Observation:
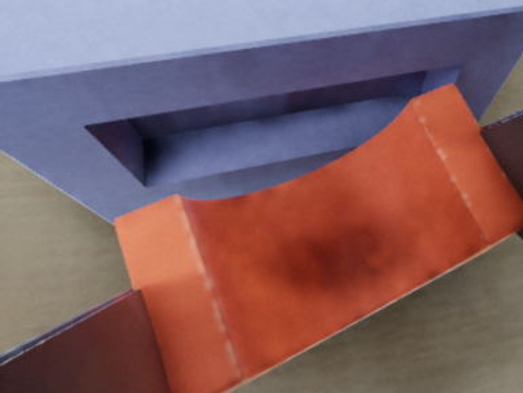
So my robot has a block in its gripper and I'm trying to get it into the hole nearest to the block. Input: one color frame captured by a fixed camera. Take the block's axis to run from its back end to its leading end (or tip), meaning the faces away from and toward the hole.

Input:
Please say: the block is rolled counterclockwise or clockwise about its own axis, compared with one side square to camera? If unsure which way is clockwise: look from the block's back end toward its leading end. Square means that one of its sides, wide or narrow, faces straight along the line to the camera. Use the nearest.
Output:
clockwise
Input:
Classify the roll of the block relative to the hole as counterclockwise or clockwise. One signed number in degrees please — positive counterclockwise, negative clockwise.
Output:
0
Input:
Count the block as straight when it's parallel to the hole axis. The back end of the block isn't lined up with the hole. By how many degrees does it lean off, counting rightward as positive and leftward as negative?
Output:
+12°
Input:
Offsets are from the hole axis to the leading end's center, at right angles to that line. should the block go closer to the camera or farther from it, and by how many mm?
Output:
farther from the camera, 2.2 mm
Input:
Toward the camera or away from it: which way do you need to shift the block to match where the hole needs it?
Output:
Away
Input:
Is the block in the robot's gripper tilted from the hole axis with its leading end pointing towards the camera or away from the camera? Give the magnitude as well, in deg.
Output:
towards, 1°
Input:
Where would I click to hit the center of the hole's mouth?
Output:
(296, 129)
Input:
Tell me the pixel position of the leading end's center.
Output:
(304, 166)
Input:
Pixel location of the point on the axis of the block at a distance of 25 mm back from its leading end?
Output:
(358, 290)
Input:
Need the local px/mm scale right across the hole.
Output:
5.1
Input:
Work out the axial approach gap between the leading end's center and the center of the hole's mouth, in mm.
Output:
8.9 mm
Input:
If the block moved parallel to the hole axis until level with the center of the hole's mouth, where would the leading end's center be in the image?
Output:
(296, 124)
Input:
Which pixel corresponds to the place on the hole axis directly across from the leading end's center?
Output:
(303, 170)
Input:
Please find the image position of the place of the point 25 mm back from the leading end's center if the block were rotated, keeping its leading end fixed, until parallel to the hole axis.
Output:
(329, 301)
